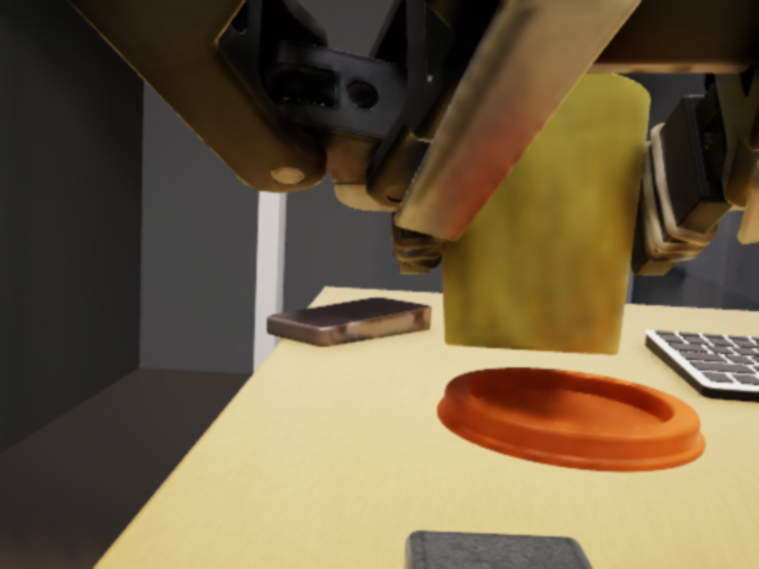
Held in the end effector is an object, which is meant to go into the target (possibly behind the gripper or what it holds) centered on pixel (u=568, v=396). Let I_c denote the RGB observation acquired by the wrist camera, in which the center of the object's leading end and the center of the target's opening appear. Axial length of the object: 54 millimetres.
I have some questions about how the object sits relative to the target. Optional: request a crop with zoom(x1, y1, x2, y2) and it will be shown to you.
zoom(299, 0, 759, 460)
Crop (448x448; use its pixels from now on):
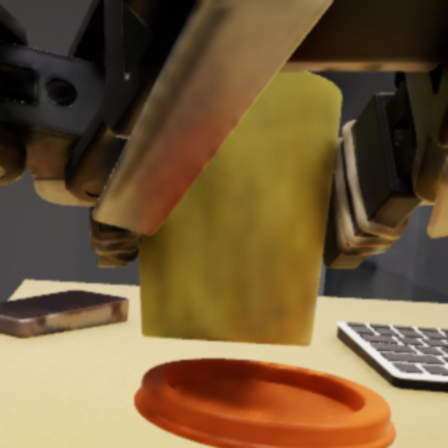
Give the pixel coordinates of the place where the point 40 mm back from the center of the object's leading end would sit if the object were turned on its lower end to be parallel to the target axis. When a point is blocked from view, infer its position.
[239, 156]
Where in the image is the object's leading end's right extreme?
[311, 347]
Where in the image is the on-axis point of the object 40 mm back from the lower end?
[232, 161]
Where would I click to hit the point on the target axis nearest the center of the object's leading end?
[265, 353]
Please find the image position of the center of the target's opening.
[262, 386]
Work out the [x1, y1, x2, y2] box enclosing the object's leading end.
[141, 336, 311, 347]
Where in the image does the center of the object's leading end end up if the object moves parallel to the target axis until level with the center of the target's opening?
[221, 373]
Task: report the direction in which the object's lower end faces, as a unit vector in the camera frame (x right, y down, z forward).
[-0.06, 1.00, -0.08]
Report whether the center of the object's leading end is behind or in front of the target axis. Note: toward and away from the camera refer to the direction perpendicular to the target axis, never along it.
behind
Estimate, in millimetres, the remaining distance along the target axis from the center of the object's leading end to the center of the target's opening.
7.0 mm
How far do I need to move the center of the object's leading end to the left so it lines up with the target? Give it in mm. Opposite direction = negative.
-8.6
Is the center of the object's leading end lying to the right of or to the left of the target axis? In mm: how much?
left, 8.6 mm
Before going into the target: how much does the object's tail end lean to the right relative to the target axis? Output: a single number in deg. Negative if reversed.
-2
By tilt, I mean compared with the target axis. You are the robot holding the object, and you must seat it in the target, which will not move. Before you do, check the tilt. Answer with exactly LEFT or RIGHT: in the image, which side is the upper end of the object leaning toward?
LEFT
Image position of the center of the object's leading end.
[224, 341]
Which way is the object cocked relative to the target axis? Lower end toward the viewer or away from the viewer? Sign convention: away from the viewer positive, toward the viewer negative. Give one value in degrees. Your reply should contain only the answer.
-11
